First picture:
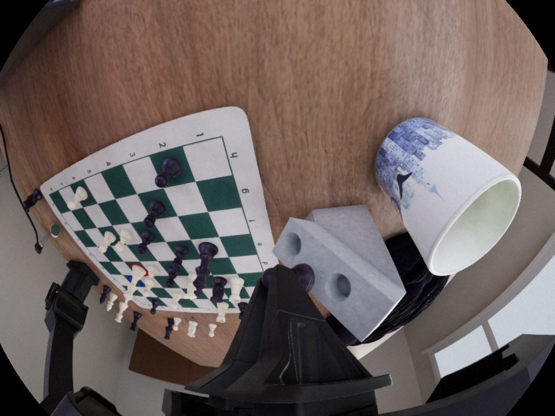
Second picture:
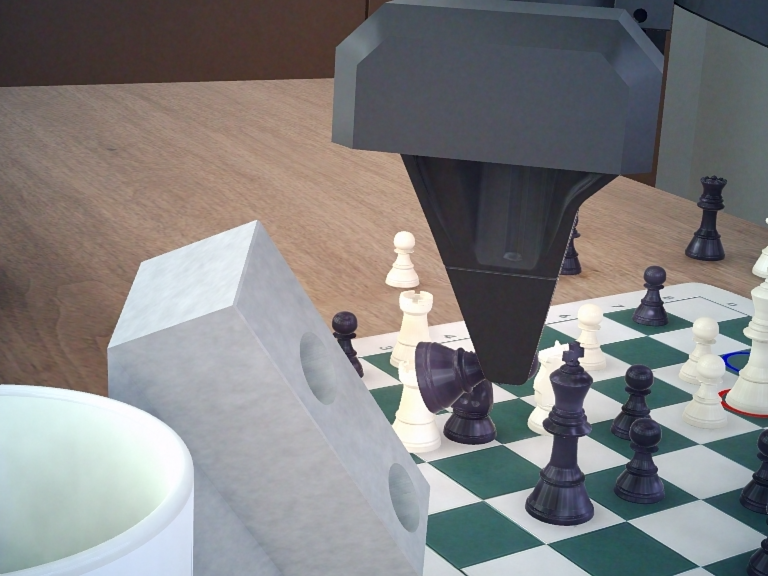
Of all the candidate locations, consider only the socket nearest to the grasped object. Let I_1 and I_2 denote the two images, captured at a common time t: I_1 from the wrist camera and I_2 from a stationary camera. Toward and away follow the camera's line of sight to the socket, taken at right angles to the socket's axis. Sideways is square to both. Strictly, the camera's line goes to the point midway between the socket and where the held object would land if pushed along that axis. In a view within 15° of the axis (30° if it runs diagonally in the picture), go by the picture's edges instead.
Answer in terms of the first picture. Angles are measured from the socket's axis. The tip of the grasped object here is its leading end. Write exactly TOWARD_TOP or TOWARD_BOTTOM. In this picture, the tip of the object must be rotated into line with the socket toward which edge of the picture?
TOWARD_TOP

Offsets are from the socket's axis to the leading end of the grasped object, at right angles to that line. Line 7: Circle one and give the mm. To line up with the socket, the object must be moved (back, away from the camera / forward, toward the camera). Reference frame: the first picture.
Forward, toward the camera, 9 mm

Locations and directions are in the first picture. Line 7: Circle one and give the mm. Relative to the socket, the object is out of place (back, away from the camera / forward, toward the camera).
Back, away from the camera, 9 mm

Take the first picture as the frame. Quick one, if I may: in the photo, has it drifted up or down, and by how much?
Up, 11 mm

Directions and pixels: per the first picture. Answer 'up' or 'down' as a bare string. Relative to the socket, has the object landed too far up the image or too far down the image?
up

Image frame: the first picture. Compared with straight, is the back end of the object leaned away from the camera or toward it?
Away from the camera

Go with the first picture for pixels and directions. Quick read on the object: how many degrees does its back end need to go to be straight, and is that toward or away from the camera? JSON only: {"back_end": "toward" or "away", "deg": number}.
{"back_end": "toward", "deg": 2}
